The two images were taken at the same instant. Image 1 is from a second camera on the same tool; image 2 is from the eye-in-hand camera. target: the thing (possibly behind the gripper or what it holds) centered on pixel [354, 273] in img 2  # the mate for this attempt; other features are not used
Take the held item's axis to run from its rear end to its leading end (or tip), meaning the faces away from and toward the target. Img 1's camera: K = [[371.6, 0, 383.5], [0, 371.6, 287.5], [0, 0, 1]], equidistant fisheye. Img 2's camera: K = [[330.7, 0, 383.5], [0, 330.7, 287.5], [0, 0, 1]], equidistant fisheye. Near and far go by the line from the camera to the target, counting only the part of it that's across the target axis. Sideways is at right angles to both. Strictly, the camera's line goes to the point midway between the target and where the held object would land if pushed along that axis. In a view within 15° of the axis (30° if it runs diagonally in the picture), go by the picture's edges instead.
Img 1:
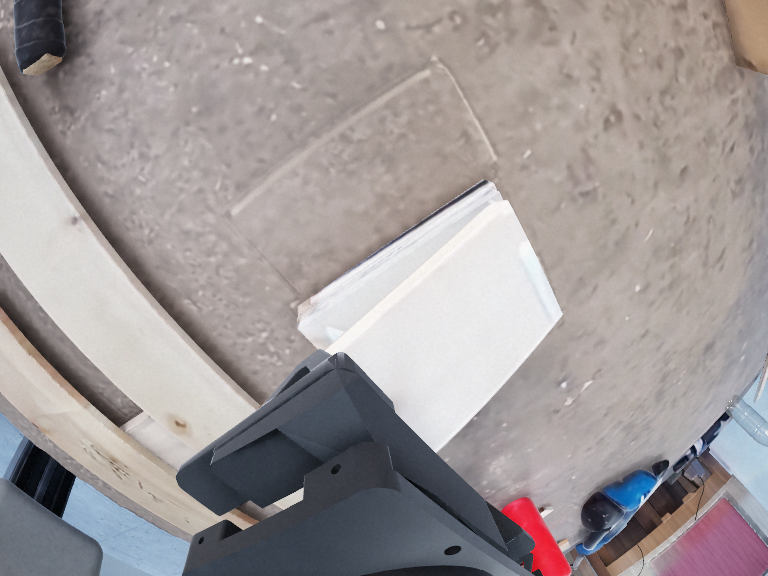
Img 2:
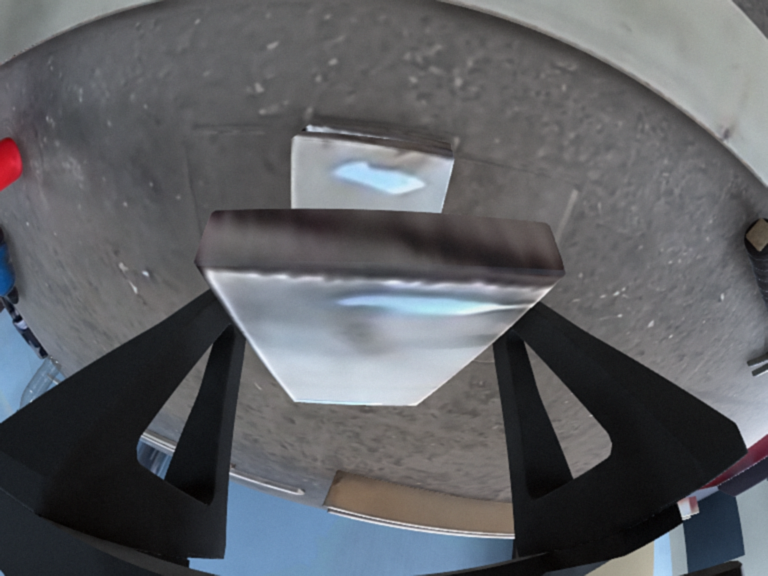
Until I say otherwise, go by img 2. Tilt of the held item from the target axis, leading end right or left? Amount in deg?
Left, 14°

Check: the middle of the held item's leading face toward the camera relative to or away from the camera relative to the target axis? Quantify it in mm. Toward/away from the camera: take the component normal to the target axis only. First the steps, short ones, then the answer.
Img 2: leading end at (363, 339), target at (354, 273)
Img 1: leading end at (427, 355), target at (429, 303)
Let g be the gap along the axis, d the offset away from img 2's camera, and s the offset to the right in img 2
s ≈ 12.9 mm
In img 2 it looks 24.1 mm out along the axis: 0.66 g + 0.75 d - 0.04 s = 24.1
In img 1 it looks -16.1 mm across the axis (right is positive): 0.98 d + 0.18 s = -16.1
Solving: g = 58.7 mm, d = -18.8 mm
=> Toward, 18.8 mm

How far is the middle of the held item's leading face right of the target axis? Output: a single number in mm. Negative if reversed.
+12.9

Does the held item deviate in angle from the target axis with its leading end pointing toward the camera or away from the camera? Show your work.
Leading end at (363, 339)
10 mm back along its center line: (362, 362)
If it were straight, that would be at (358, 358)
The difference has a component of 4.1 px away from the camera
At about 1.45 px/mm, that's 4.1 / 1.45 = 2.8 mm
Its rear end leans asin(2.8 / 10) = 16° that way, so its leading end points toward the camera
=> Toward

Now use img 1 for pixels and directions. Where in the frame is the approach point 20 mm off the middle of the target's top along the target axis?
(440, 318)

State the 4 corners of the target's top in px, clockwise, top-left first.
(296, 329), (501, 189), (538, 279), (365, 398)

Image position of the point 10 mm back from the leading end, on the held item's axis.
(437, 360)

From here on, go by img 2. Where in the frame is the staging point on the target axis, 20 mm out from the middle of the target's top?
(346, 297)

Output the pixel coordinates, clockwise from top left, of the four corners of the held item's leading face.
(207, 199), (549, 222), (416, 383), (294, 379)

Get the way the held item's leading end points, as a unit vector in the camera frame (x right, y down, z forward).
[-0.01, -0.87, 0.49]

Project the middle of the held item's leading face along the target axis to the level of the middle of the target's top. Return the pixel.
(384, 255)

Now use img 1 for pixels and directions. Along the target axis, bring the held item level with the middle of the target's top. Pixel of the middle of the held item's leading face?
(396, 301)
